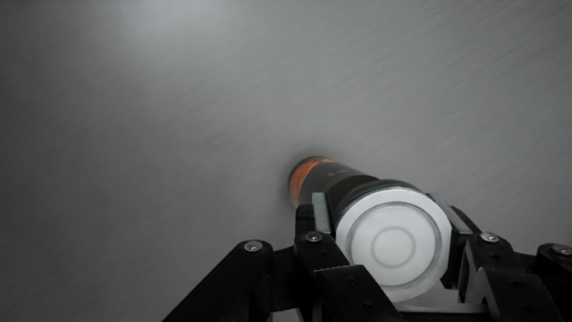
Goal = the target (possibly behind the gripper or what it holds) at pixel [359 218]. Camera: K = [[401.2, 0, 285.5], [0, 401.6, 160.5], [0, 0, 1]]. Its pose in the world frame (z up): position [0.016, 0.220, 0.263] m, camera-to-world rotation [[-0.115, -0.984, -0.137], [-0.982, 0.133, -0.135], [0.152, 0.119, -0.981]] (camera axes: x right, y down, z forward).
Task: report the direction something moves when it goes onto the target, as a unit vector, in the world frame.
[0.00, 0.00, -1.00]
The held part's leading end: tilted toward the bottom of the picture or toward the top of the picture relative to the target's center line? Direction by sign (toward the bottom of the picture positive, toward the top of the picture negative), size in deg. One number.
-6
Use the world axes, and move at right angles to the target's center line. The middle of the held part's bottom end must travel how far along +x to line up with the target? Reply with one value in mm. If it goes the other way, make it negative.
-5
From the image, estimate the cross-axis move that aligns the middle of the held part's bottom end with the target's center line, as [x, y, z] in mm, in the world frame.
[-5.1, -3.1, 0.0]
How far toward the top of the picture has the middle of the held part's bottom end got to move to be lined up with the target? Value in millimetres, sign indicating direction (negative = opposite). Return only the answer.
-5
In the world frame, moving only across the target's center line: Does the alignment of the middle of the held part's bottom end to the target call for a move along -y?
yes
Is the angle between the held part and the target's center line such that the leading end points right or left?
right
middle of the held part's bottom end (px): (384, 232)
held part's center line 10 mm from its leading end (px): (391, 244)
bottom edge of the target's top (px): (358, 261)
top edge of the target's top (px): (360, 174)
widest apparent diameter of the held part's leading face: 112 px
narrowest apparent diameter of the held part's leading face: 103 px
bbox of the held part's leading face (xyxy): [329, 179, 439, 282]
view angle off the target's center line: 24°
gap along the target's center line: 37 mm
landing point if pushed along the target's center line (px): (352, 208)
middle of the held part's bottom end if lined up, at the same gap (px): (393, 244)
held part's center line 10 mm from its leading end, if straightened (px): (395, 241)
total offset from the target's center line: 6 mm
